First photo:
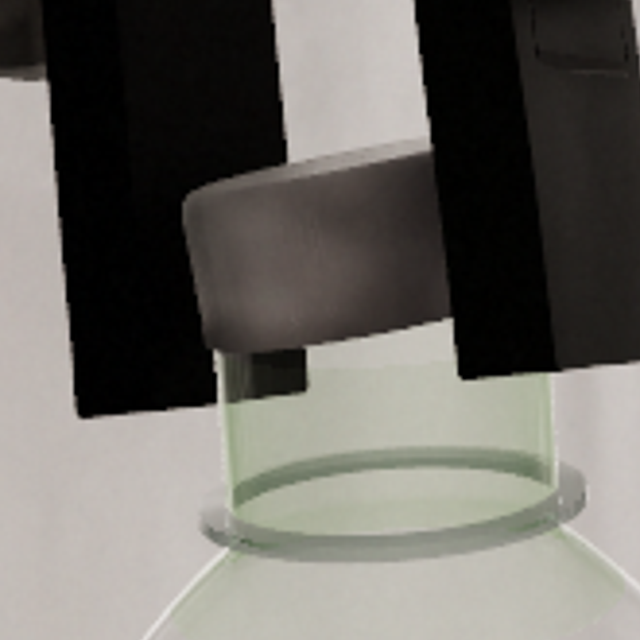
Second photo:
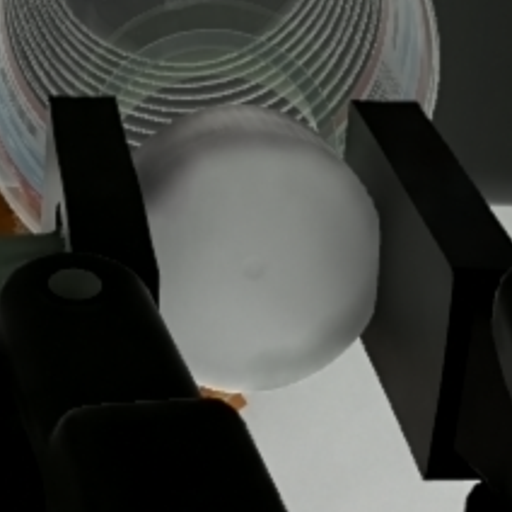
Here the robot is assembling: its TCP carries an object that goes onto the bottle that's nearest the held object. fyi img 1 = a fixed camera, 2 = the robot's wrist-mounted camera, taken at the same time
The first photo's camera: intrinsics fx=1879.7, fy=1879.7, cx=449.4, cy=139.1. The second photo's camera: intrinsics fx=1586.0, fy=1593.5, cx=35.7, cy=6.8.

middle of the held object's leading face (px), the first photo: [386, 306]
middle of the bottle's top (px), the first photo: [392, 487]
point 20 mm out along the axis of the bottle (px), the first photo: [376, 210]
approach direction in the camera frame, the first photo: [0.05, 1.00, 0.07]
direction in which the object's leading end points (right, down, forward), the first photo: [0.19, 0.98, 0.05]
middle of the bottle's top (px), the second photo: [210, 155]
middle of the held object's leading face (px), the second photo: [232, 232]
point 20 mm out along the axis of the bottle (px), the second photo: [217, 217]
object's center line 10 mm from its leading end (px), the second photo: [251, 264]
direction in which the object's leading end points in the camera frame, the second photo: [-0.06, -0.17, 0.98]
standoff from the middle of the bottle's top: 12 mm
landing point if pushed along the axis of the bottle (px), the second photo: [227, 193]
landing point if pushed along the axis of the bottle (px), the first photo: [396, 470]

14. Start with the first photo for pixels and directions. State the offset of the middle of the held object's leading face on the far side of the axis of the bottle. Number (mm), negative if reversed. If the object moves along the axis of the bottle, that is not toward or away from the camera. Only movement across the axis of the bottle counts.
5

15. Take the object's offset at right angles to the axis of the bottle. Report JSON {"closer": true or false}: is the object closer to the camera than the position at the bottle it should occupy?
{"closer": false}

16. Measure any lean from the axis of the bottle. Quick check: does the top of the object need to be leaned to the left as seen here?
No.

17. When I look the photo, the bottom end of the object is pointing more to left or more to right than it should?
right

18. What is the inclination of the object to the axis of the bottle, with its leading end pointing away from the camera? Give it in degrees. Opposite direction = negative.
-1

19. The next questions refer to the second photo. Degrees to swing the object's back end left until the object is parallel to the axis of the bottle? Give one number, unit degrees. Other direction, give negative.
8
